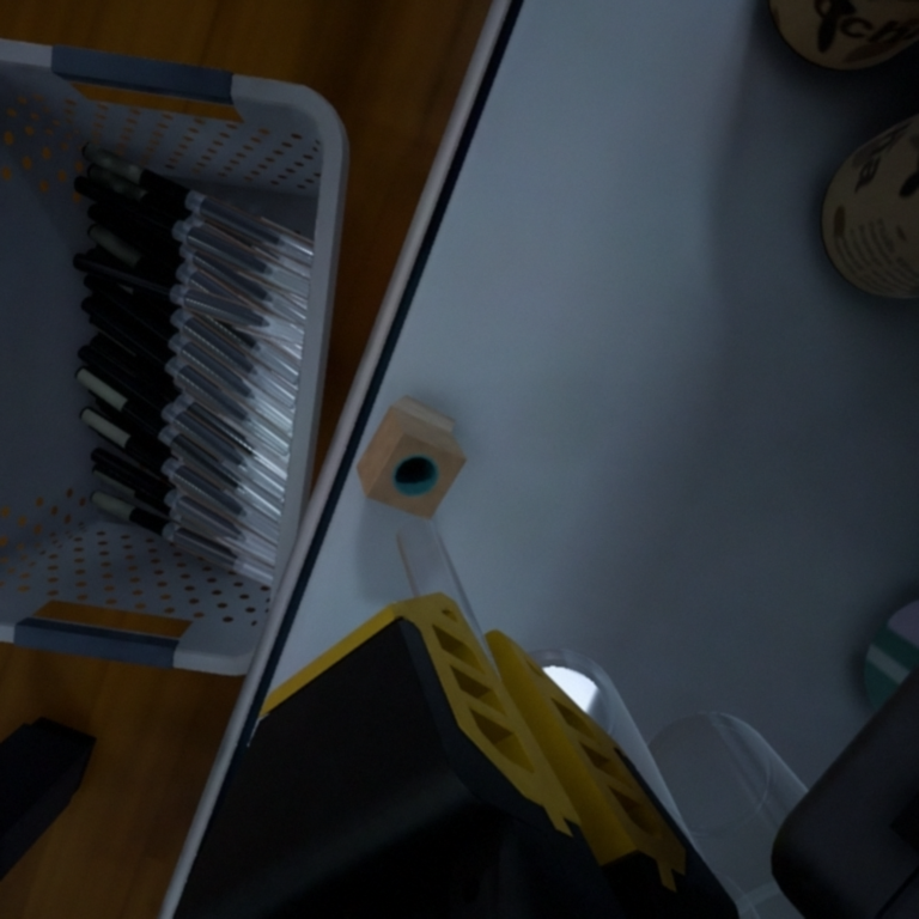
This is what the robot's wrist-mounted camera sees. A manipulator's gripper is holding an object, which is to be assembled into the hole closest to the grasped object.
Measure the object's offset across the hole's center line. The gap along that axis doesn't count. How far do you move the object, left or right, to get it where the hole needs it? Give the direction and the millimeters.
6.1 mm right
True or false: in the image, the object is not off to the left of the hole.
False
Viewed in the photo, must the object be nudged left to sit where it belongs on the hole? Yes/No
No
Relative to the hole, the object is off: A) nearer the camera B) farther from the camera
B
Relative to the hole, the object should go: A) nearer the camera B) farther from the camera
A
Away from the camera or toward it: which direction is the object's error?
Away from the camera.
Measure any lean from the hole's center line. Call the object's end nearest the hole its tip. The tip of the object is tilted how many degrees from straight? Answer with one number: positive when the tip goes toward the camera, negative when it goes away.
-4°
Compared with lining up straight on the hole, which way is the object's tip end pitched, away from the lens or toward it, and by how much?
Away from the lens, 4°
